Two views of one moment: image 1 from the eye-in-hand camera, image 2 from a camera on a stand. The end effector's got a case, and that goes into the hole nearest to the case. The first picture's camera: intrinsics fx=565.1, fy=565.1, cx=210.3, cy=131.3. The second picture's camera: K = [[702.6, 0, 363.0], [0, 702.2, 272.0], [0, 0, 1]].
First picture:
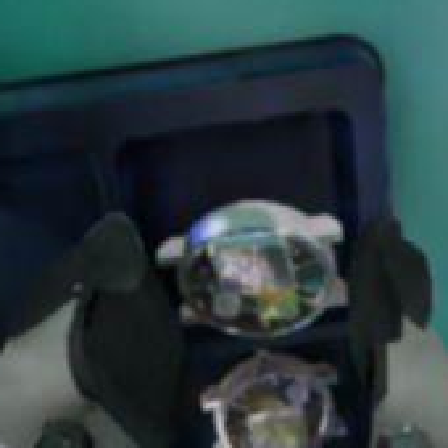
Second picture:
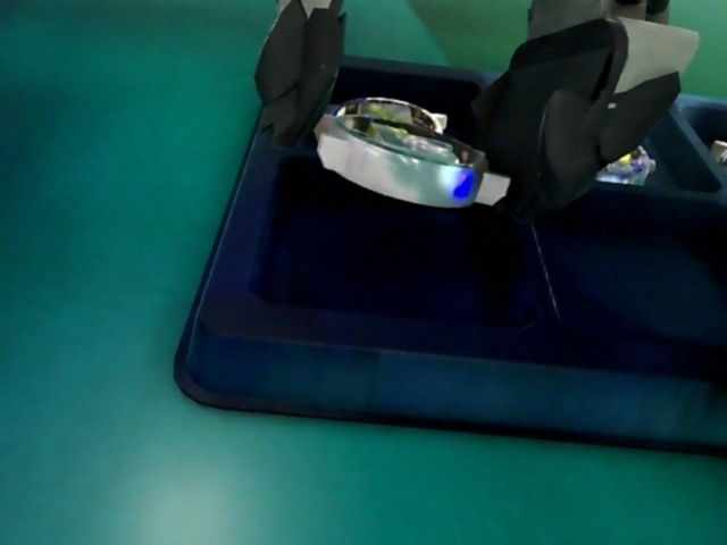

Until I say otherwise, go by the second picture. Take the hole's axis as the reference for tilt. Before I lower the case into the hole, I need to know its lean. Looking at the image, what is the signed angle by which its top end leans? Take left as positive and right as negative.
-7°
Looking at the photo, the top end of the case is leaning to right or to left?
right
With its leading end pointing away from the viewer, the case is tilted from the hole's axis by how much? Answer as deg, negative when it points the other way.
-15
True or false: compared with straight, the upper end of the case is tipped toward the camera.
False
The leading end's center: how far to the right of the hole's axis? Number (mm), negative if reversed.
-0.5
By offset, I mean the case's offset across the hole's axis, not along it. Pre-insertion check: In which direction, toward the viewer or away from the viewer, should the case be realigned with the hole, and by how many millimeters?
Away from the viewer, 1.4 mm
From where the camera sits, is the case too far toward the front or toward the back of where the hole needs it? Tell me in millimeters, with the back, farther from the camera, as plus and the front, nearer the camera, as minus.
-1.4 mm
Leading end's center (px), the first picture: (255, 256)
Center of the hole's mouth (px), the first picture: (246, 234)
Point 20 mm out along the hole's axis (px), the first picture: (256, 272)
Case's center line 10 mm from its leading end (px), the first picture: (256, 286)
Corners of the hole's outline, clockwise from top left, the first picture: (111, 141), (350, 105), (365, 317), (152, 351)
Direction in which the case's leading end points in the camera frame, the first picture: [0.05, -0.52, 0.86]
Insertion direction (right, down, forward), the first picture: [-0.07, -0.27, 0.96]
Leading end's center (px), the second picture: (399, 180)
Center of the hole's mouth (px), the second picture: (394, 230)
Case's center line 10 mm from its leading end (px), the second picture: (412, 138)
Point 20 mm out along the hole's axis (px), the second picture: (405, 157)
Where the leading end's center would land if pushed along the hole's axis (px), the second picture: (391, 232)
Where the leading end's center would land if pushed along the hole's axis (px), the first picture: (247, 230)
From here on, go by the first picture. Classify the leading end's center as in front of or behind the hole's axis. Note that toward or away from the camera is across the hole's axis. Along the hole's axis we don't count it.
In front
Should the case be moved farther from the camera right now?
Yes
